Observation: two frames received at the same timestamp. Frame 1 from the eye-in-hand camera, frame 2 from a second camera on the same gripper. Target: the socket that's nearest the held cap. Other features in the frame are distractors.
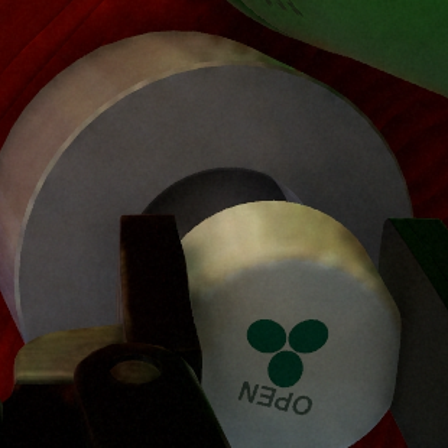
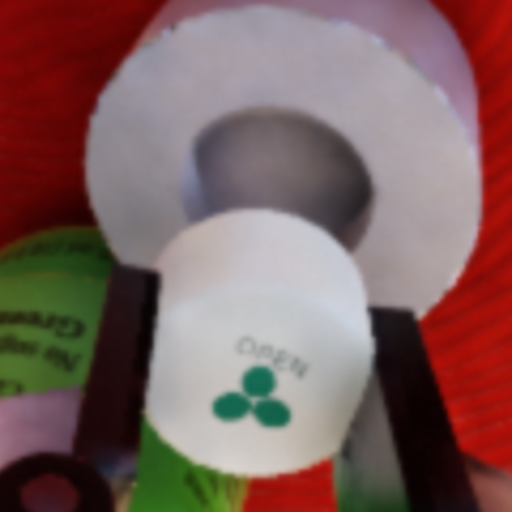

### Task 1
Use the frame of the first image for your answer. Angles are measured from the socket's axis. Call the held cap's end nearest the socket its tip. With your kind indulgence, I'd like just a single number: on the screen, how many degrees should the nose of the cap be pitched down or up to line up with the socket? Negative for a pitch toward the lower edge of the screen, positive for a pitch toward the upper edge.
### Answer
-4°
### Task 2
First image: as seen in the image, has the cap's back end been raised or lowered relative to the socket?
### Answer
it's been lowered.
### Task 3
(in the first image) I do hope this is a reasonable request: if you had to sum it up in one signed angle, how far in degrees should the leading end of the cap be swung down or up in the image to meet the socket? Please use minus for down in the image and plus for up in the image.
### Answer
-4°
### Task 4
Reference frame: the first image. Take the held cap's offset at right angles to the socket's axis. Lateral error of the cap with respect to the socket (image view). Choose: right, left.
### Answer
Left
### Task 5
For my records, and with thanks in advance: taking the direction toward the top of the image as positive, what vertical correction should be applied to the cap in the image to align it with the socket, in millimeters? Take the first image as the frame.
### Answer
-3 mm
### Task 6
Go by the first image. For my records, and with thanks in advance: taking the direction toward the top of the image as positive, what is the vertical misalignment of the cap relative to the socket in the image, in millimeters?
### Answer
+3 mm
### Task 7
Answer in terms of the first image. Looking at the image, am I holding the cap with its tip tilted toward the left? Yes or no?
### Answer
No
